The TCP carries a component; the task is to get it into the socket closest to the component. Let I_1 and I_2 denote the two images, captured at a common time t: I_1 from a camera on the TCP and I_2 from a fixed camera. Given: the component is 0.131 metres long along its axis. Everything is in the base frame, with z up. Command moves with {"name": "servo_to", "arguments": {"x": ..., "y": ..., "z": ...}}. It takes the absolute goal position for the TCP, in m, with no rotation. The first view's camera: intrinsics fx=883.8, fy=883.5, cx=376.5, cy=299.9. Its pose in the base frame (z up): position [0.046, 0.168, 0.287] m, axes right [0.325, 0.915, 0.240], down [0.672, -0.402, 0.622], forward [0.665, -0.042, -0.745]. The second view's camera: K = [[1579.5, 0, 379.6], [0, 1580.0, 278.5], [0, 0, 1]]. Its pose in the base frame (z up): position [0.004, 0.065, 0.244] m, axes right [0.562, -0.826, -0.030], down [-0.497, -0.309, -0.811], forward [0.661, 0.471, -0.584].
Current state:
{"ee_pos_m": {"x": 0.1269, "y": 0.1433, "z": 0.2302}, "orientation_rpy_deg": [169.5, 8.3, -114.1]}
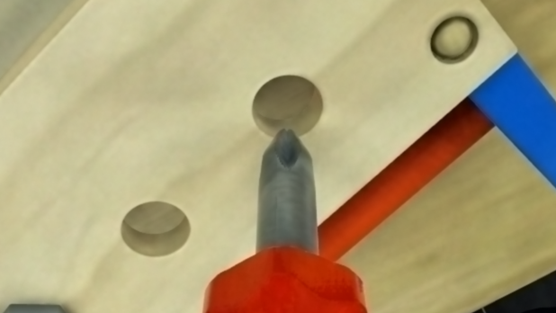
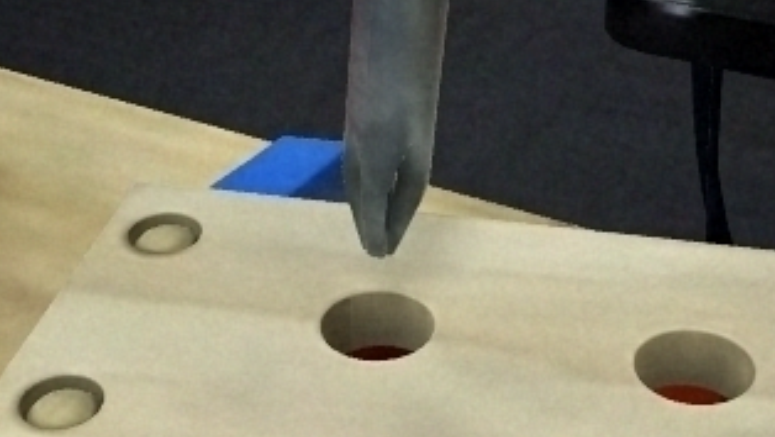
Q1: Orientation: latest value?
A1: [169.5, 8.3, -114.1]
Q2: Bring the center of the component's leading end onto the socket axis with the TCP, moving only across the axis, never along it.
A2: {"name": "servo_to", "arguments": {"x": 0.1287, "y": 0.1452, "z": 0.2302}}
